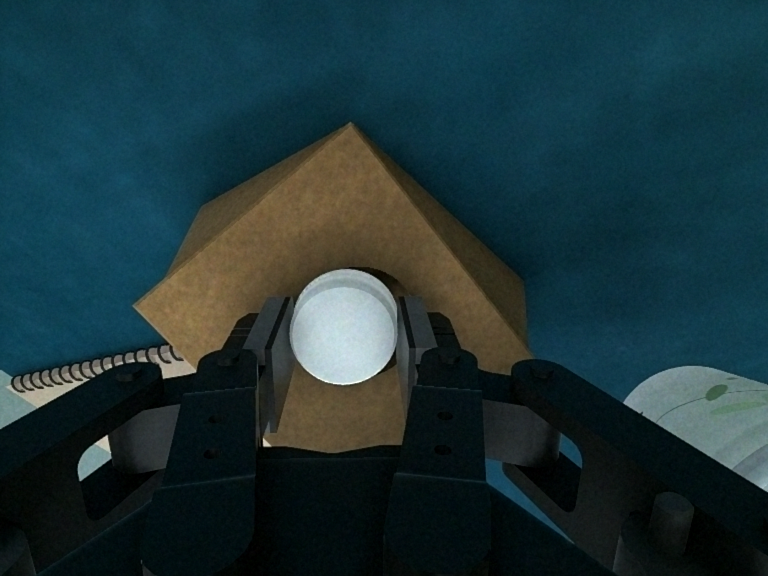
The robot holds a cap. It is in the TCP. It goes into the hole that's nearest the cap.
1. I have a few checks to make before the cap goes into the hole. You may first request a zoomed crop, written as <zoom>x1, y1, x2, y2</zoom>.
<zoom>220, 190, 510, 480</zoom>
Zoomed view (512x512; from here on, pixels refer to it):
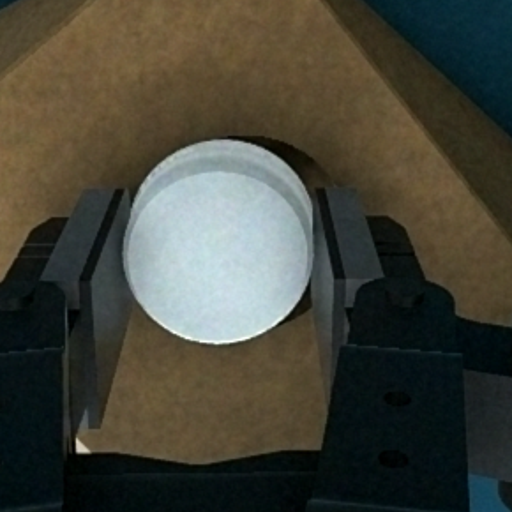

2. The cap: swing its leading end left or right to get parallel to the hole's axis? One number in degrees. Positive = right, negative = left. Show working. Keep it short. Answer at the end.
Leading end at (223, 226)
10 mm back along its center line: (221, 245)
If it were straight, that would be at (222, 246)
The difference has a component of 1.2 px left
At about 6.25 px/mm, that's 1.2 / 6.25 = 0.2 mm
Its back end leans asin(0.2 / 10) = 1° that way, so its leading end points right
So: -1

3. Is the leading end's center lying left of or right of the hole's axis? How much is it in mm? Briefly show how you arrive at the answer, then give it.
Leading end at (223, 226), hole at (245, 235)
Gap along the axis ≈ 1.5 mm
Pushed straight in, it lands at (223, 224)
Its miss has a component of 21.9 px left
Scale that way ≈ 5.81 px/mm
Offset = 21.9 / 5.81 = 3.8 mm
So: left, 3.8 mm

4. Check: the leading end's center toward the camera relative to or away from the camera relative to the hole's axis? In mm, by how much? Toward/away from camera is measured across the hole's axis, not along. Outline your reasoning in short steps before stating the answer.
Leading end at (223, 226), hole at (245, 235)
Gap along the axis ≈ 1.5 mm
Pushed straight in, it lands at (223, 224)
Its miss has a component of 11.9 px toward the camera
Scale that way ≈ 5.53 px/mm
Offset = 11.9 / 5.53 = 2.2 mm
So: toward, 2.2 mm
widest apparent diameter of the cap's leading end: 183 px
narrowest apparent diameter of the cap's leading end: 173 px
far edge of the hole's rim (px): (245, 332)
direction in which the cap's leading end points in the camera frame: [-0.04, -0.25, 0.97]
